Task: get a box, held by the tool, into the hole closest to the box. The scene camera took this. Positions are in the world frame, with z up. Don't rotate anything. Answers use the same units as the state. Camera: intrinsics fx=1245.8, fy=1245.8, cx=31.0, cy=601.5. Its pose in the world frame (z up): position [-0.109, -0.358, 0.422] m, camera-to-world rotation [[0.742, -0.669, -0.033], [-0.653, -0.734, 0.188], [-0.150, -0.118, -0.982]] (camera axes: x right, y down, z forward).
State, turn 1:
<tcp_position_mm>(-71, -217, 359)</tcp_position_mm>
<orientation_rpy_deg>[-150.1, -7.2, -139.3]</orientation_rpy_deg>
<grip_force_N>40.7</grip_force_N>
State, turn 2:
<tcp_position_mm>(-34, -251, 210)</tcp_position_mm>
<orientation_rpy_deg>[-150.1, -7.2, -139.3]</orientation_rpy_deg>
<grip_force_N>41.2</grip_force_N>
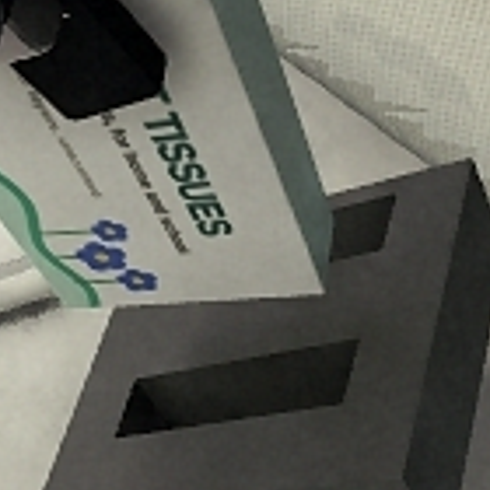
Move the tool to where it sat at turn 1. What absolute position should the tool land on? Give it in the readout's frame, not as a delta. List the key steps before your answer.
Now at (-34, -251, 210)
Move by (-37, 34, 149)
x: -34 - 37 = -71
y: -251 + 34 = -217
z: 210 + 149 = 359
Final answer: (-71, -217, 359)
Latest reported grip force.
41.2 N
